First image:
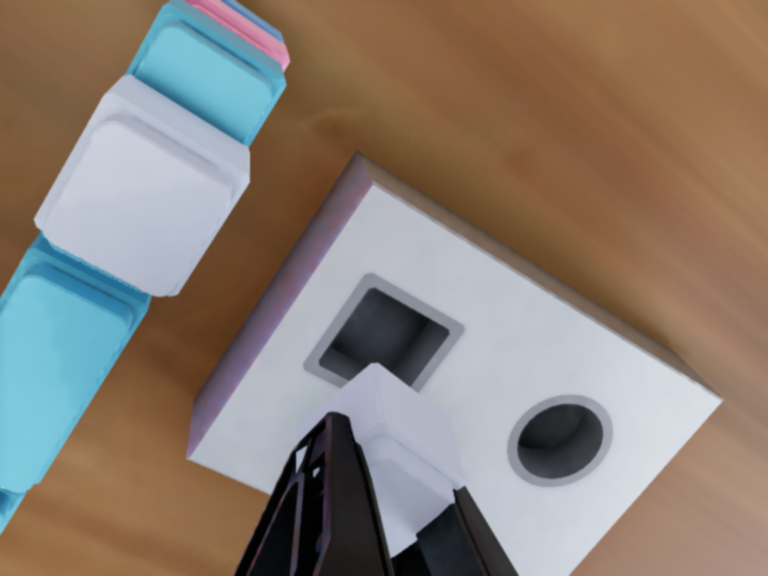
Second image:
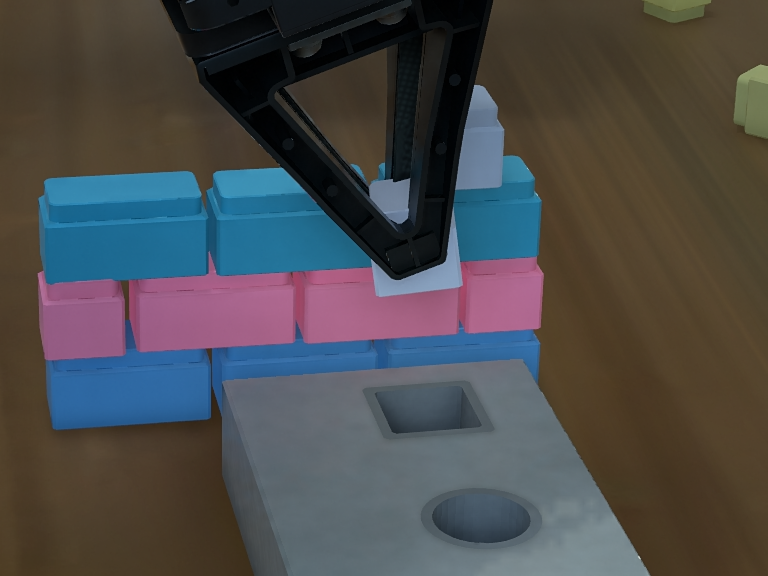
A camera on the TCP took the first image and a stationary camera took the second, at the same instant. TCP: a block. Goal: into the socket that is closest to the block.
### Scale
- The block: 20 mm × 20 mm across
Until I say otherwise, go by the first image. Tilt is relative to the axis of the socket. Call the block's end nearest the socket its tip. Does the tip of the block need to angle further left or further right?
Further left
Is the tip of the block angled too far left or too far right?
Too far right
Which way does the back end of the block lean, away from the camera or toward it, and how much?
Away from the camera, 6.9 degrees.
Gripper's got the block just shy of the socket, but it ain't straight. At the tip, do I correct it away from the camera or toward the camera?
Away
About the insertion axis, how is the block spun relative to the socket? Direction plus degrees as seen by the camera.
CW 10.4°
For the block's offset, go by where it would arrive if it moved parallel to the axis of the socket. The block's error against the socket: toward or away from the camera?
Toward
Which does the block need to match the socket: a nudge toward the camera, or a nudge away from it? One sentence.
It needs a nudge away from the camera.
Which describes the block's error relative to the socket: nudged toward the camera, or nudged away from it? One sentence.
It's nudged toward the camera.
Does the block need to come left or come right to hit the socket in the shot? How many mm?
Right, 6 mm
